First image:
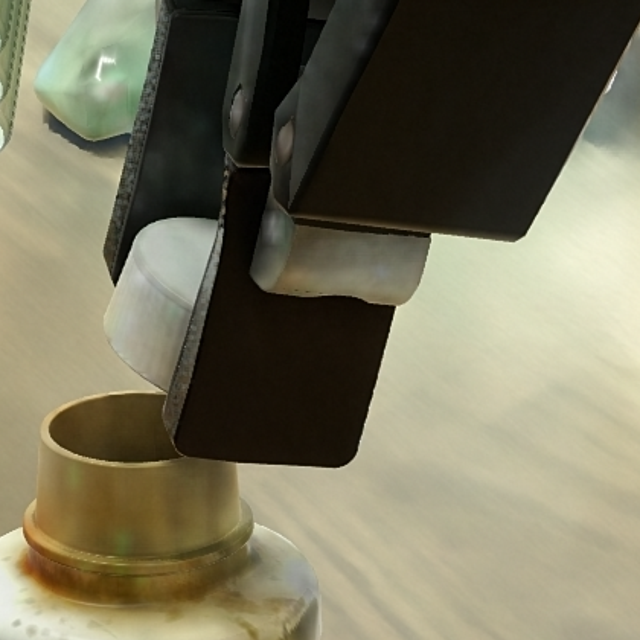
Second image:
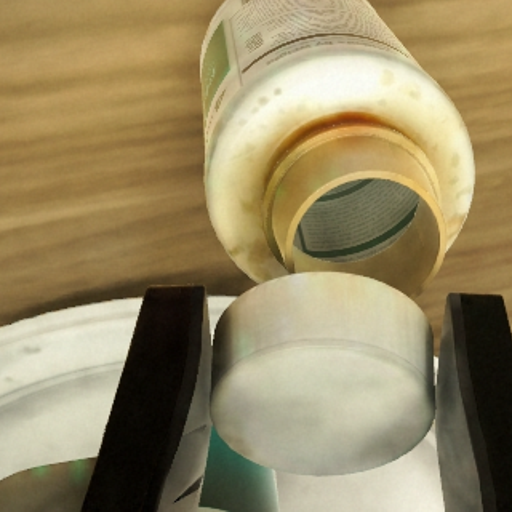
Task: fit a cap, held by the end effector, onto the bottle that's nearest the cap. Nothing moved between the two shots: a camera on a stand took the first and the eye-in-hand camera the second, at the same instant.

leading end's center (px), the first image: (218, 362)
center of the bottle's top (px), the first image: (136, 426)
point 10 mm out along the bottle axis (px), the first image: (134, 346)
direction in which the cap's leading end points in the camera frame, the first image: [-0.34, 0.83, 0.43]
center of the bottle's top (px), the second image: (367, 247)
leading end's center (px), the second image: (323, 343)
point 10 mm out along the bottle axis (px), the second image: (380, 283)
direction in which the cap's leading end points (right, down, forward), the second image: [-0.02, -0.68, 0.74]
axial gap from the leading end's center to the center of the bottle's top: 10.1 mm
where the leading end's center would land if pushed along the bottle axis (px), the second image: (314, 304)
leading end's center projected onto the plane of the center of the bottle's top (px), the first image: (219, 444)

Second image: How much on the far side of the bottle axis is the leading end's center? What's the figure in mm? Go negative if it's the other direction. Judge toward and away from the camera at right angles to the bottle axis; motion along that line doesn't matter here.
6.0

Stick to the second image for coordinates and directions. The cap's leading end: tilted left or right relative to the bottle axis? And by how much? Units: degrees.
right, 12 deg

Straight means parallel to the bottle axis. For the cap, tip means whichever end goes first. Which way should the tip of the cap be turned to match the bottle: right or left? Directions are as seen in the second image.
Left

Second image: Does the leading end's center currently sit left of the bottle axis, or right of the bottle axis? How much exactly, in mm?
left, 9.1 mm

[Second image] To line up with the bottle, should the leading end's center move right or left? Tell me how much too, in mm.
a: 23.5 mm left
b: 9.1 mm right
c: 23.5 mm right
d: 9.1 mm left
b

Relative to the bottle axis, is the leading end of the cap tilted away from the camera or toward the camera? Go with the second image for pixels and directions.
toward
